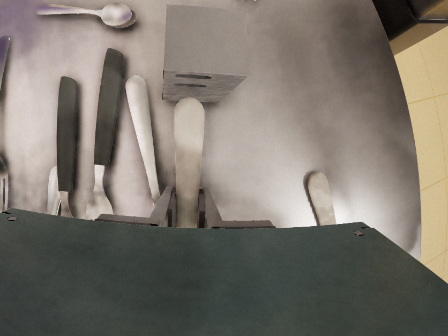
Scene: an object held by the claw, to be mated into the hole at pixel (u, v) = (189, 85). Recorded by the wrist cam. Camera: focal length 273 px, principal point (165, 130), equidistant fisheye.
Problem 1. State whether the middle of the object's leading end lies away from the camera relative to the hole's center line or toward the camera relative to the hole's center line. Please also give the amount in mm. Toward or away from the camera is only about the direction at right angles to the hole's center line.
Unclear from this view: somewhere between 1 mm away and 11 mm away. A closer look or another angle would help.
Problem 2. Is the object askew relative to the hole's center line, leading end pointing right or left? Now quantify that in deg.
Left, 1 degree
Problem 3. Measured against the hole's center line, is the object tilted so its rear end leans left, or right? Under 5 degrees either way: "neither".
neither
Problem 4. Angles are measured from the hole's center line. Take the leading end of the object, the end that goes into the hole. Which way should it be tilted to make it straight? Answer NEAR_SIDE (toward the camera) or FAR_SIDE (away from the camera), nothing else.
FAR_SIDE
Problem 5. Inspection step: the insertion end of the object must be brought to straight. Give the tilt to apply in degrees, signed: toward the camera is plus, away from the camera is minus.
-3°
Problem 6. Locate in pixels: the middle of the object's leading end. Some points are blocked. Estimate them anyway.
(189, 97)
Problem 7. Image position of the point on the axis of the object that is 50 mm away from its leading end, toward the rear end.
(187, 177)
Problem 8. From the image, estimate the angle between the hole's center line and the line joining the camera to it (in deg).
75 degrees
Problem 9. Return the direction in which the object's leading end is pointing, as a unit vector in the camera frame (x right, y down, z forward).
[0.02, -1.00, 0.03]
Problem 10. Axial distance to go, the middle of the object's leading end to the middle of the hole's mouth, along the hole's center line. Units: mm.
6 mm
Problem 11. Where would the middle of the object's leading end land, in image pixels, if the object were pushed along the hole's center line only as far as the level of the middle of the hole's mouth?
(189, 88)
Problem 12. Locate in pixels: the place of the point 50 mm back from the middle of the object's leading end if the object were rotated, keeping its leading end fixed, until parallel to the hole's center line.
(186, 177)
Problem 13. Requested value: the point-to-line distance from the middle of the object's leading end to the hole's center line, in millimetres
7 mm
